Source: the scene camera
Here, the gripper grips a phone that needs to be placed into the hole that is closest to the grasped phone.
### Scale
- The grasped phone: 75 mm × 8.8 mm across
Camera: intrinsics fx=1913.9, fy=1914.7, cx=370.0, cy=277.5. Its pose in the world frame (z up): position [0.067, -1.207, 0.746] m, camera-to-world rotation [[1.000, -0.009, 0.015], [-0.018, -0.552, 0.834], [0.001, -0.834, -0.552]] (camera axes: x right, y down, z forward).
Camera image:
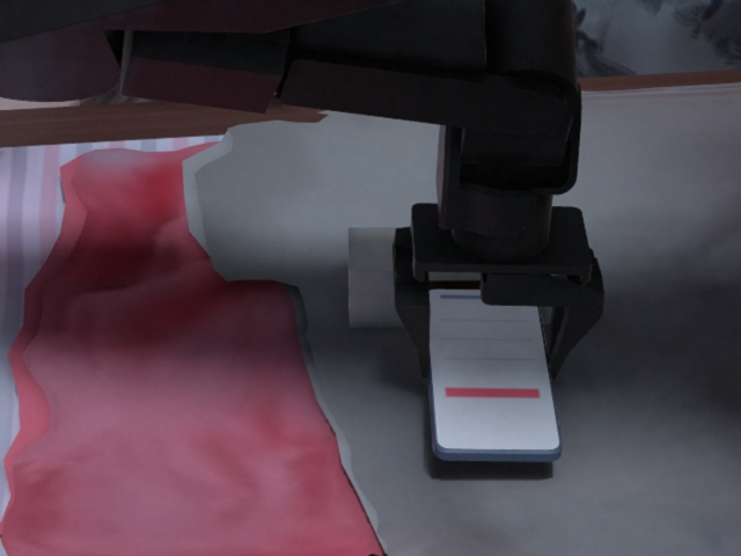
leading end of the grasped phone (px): (479, 293)
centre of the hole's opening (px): (474, 286)
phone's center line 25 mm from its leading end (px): (482, 316)
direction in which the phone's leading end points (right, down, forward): [-0.02, -0.57, 0.82]
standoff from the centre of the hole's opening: 5.4 mm
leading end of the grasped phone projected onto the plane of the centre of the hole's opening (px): (478, 289)
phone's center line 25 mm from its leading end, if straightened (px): (481, 315)
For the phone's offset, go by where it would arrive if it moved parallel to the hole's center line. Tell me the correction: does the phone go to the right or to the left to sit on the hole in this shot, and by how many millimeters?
To the left, 2.4 millimeters
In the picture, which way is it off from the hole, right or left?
right
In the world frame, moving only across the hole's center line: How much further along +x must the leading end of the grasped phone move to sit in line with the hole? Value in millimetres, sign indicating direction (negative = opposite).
-2.6
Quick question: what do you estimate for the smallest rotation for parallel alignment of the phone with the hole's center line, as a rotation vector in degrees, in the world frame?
[-2, 0, 0]
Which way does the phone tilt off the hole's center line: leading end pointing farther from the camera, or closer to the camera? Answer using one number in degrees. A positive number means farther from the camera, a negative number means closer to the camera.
-2
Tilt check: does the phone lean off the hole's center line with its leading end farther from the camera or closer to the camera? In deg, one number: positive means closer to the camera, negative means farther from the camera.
2
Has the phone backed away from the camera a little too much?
Yes
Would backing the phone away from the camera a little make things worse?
Yes
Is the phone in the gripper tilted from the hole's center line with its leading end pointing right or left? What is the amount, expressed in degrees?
0 deg
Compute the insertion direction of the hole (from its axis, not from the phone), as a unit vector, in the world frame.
[0.00, 1.00, 0.00]
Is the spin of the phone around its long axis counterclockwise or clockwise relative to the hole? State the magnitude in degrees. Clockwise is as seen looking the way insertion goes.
2 deg clockwise
